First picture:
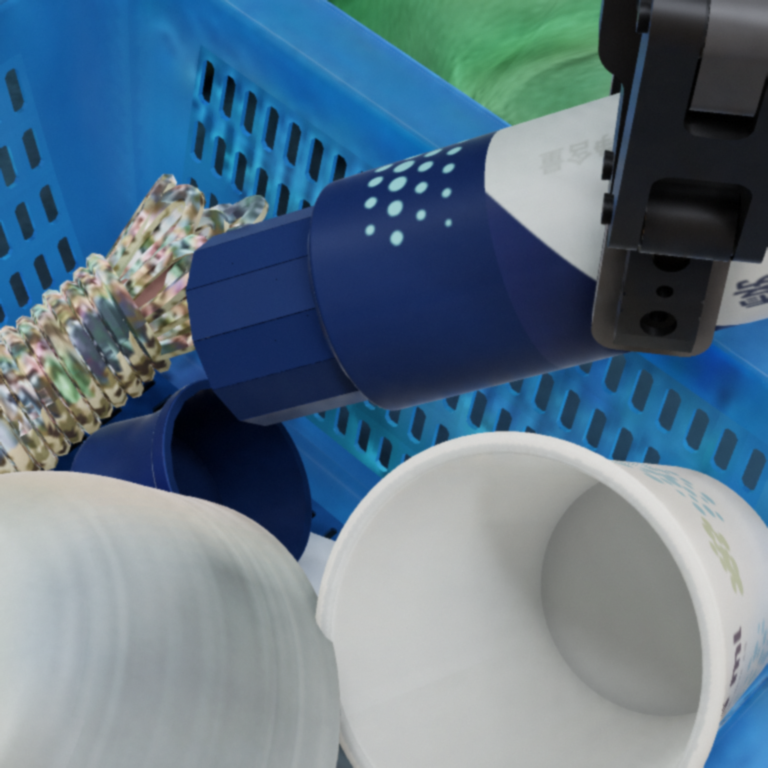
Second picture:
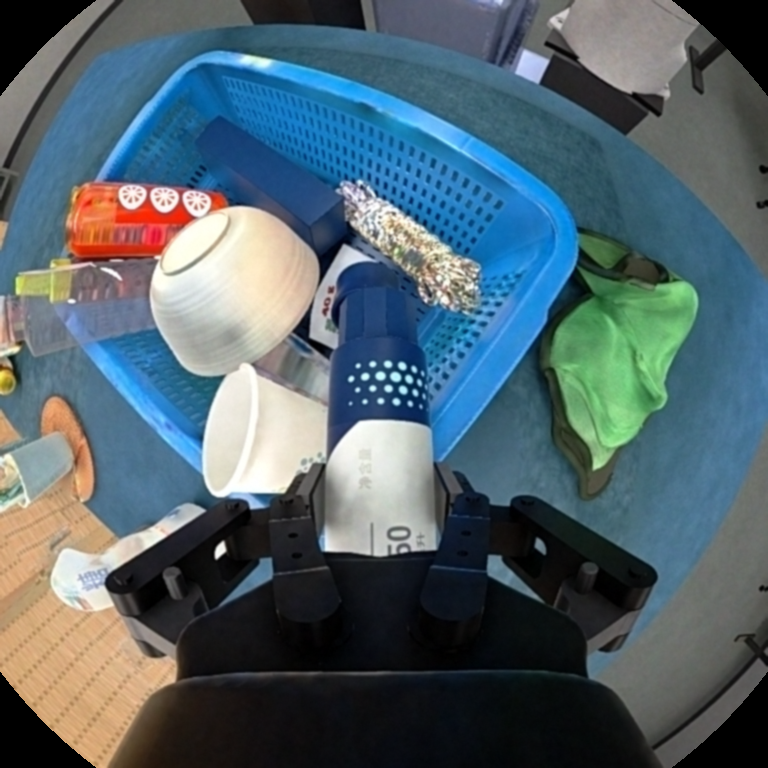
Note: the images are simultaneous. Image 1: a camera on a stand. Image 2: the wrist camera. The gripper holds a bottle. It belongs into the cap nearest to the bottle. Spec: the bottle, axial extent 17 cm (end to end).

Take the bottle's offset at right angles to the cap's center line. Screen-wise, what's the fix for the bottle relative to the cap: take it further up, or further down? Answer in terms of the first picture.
Take it further down on the screen.

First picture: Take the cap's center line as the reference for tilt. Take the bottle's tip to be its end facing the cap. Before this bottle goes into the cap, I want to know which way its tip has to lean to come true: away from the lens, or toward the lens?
Away from the lens

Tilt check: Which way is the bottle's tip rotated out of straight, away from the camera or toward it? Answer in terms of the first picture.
The tip is rotated 9° toward the camera.

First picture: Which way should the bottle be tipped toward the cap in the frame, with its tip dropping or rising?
dropping

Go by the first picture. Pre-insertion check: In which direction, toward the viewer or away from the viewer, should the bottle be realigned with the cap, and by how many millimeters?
Away from the viewer, 10 mm

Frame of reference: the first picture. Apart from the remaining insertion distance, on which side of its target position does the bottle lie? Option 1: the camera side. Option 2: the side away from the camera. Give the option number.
1

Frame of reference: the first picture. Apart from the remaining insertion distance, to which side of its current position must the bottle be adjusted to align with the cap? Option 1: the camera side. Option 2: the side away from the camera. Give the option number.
2
